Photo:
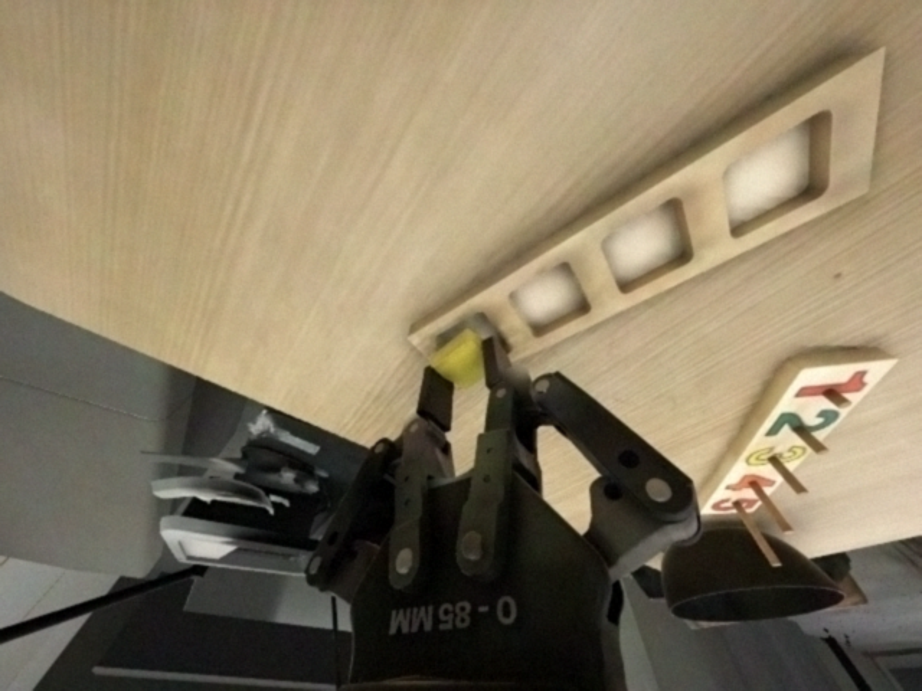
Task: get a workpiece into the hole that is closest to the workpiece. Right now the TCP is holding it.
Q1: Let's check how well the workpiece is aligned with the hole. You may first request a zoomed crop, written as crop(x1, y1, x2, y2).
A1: crop(390, 260, 540, 410)
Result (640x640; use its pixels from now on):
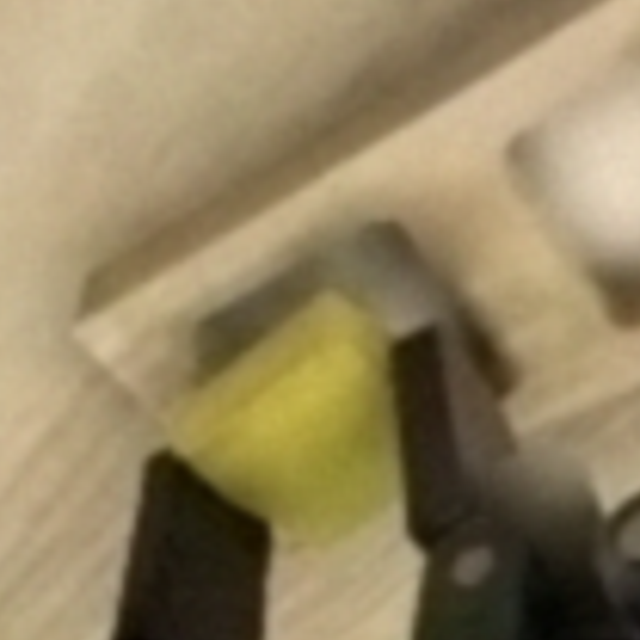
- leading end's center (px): (322, 399)

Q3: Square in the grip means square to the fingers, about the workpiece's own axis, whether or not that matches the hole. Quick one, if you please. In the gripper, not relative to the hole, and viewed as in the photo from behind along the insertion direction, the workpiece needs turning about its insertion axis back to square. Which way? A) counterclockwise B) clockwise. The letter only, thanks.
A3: B

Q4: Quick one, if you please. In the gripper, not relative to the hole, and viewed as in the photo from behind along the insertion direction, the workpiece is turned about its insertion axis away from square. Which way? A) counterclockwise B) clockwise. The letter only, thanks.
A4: A
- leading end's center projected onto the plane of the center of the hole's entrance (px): (322, 374)
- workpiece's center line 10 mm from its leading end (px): (327, 453)
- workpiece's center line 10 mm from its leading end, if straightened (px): (321, 446)
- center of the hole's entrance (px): (352, 362)
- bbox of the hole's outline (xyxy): [176, 210, 524, 489]
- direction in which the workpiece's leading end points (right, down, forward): [-0.05, -0.71, 0.71]

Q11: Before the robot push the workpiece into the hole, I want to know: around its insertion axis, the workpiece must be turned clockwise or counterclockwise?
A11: Clockwise

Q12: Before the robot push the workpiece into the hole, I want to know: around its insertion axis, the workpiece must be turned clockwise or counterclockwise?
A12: Clockwise

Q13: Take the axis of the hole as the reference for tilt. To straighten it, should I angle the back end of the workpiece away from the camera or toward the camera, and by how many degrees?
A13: Toward the camera, 8 degrees

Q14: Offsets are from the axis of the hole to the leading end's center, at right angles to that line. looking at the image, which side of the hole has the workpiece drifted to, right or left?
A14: left

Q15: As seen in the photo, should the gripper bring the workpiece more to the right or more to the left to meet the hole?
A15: It should bring it more to the right.
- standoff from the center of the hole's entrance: 5.6 mm
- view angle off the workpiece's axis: 47 deg
